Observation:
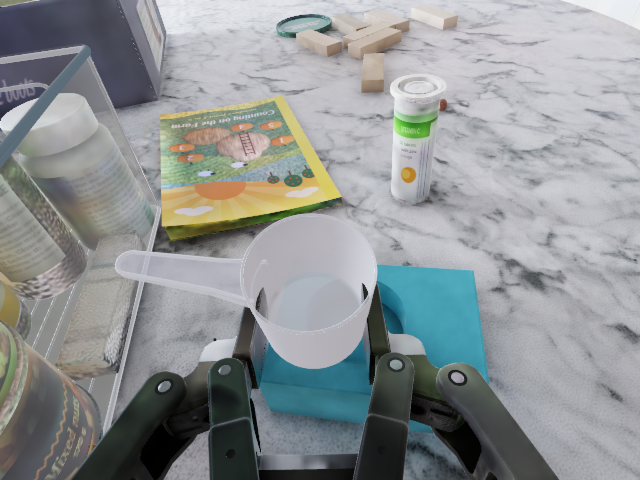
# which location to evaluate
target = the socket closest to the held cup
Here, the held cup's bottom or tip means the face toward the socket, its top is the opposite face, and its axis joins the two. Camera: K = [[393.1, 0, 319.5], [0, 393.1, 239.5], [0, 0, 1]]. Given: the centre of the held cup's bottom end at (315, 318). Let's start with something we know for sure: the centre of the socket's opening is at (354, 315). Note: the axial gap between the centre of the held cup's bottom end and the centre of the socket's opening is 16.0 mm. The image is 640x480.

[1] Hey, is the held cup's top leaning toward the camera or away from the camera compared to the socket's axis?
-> Toward

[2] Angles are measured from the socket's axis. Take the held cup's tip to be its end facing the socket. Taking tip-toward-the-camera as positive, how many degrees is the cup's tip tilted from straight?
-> -13 degrees

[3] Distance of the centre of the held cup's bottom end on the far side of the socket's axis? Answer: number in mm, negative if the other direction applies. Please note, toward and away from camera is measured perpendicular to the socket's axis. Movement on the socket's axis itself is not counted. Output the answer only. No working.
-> -9.9
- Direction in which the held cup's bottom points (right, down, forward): [0.04, 0.53, 0.85]

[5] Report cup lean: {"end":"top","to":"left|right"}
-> {"end":"top","to":"right"}

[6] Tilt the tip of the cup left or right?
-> Right
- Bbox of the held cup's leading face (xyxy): [265, 273, 365, 369]
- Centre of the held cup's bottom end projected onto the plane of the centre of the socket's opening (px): (318, 337)
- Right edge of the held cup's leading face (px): (365, 313)

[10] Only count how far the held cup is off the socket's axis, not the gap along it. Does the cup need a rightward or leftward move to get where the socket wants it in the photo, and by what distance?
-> Rightward, 18.3 mm
